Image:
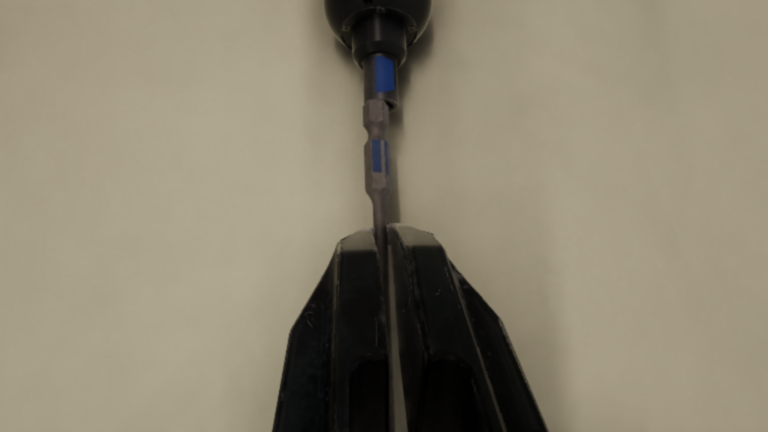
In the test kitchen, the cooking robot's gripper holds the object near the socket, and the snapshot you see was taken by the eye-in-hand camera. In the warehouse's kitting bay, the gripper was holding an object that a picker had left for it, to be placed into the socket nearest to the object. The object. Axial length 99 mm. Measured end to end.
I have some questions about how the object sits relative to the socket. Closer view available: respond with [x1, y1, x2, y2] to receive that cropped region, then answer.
[280, 60, 450, 230]
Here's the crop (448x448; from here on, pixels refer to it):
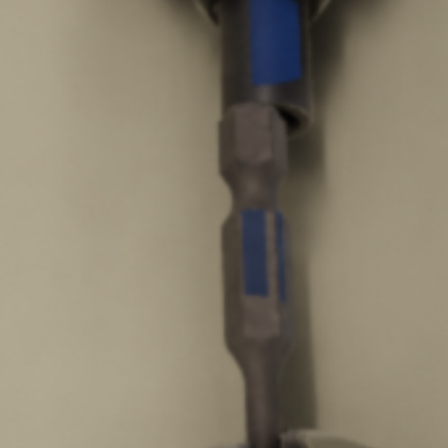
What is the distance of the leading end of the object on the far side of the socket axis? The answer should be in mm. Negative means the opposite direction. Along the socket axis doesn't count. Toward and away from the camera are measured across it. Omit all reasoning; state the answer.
-8.5
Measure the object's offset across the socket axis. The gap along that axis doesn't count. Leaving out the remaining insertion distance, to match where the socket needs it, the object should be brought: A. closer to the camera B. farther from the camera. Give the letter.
B
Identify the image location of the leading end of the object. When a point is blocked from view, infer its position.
(251, 114)
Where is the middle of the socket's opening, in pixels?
(267, 124)
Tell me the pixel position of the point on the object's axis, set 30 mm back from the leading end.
(262, 389)
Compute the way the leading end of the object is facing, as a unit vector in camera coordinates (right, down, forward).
[-0.04, -0.97, 0.25]
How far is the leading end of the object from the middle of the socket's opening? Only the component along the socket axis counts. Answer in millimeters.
3.0 mm
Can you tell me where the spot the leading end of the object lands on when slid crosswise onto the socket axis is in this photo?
(268, 148)
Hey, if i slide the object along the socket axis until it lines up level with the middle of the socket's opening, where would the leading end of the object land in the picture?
(250, 87)
